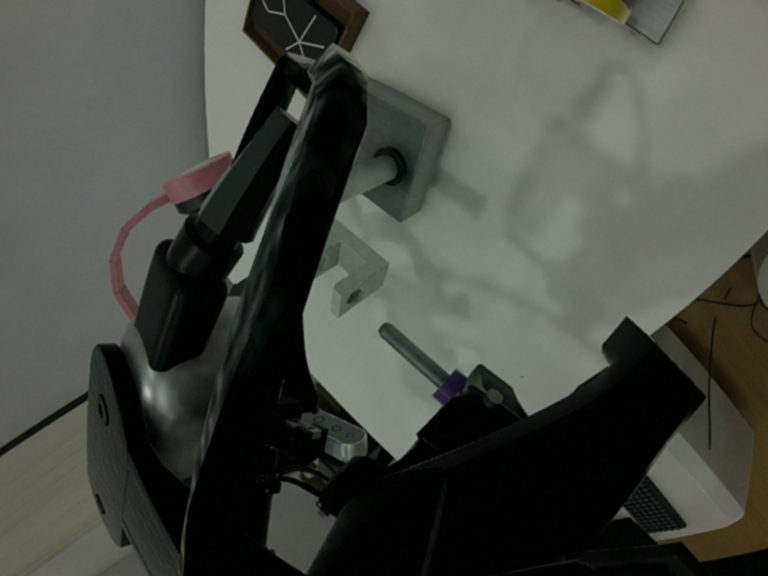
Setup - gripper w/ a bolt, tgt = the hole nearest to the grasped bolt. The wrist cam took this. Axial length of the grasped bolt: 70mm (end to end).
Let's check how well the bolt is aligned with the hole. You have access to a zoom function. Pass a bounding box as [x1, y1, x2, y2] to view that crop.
[310, 260, 450, 400]
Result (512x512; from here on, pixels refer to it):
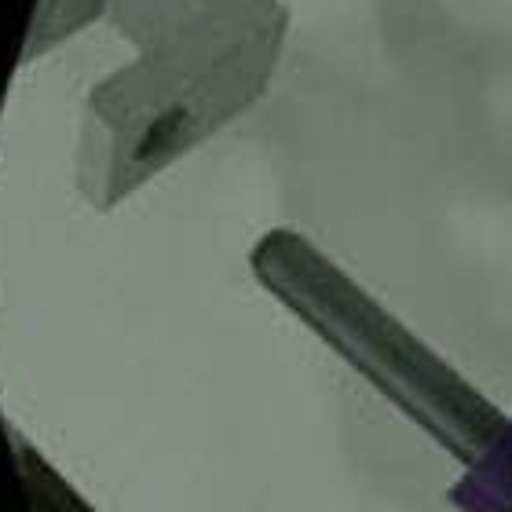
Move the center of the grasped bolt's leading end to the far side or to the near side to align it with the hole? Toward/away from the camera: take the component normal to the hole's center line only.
near side
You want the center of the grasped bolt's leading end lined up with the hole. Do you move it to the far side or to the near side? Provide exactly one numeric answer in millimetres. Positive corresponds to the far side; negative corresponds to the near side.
-2.8
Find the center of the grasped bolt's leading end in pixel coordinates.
[262, 242]
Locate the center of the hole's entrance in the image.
[165, 135]
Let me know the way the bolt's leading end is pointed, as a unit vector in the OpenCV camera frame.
[-0.73, -0.63, 0.26]
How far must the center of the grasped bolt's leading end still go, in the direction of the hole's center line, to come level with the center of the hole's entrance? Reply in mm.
18.4 mm
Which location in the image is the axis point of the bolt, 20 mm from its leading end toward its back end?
[381, 348]
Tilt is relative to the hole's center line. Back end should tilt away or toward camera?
toward
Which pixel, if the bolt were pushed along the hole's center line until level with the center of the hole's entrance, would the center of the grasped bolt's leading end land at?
[161, 150]
